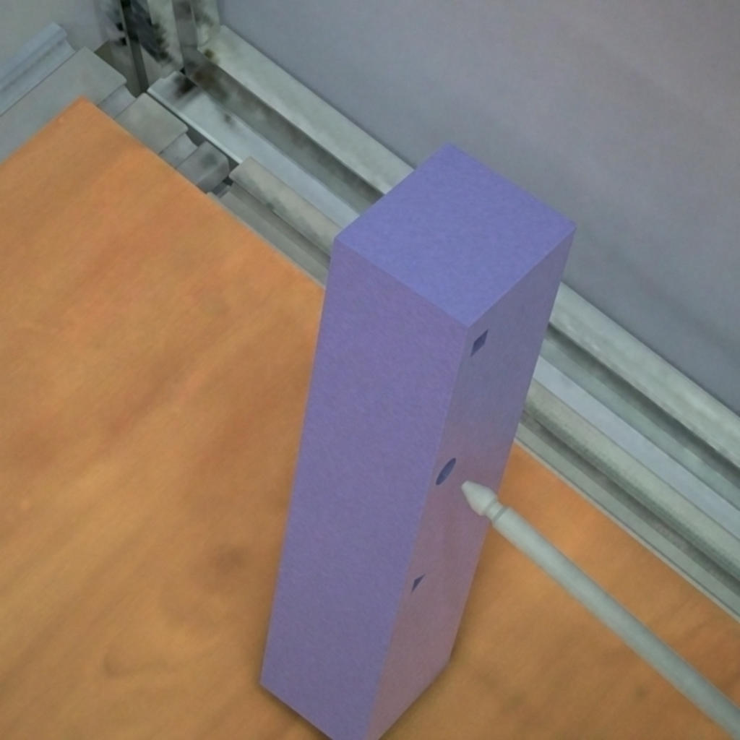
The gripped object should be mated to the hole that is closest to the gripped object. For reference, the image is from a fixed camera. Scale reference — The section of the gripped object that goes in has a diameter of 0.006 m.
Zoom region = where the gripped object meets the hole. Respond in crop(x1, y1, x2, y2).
crop(390, 380, 580, 570)
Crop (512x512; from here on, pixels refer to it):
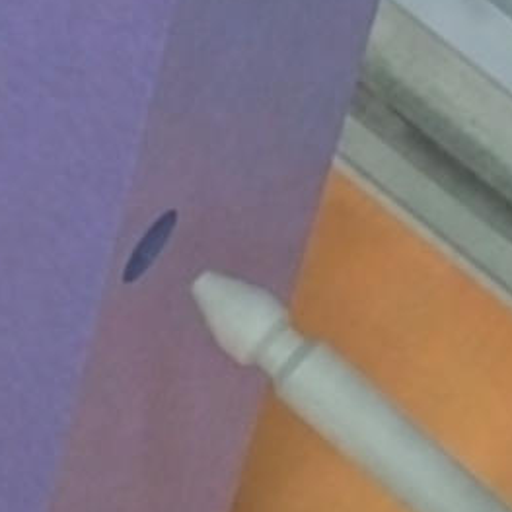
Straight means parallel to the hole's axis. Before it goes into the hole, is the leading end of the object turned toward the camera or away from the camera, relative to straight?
toward
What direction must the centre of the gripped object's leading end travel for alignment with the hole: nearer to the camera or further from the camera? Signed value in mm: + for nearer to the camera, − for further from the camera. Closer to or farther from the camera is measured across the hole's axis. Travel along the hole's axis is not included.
0.2
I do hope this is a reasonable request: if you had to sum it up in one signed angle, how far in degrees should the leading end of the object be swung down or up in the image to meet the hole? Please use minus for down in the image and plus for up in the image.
-6°
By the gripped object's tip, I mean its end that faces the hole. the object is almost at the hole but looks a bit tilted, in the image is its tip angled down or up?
its tip is angled up.
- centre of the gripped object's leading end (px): [197, 277]
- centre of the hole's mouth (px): [150, 246]
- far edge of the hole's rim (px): [159, 253]
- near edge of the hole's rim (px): [140, 239]
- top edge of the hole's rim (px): [175, 209]
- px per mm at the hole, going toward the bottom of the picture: 11.8
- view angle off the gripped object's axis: 85°
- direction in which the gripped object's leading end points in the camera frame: [-0.74, -0.65, 0.16]
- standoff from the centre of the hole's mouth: 4.9 mm
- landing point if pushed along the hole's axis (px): [151, 245]
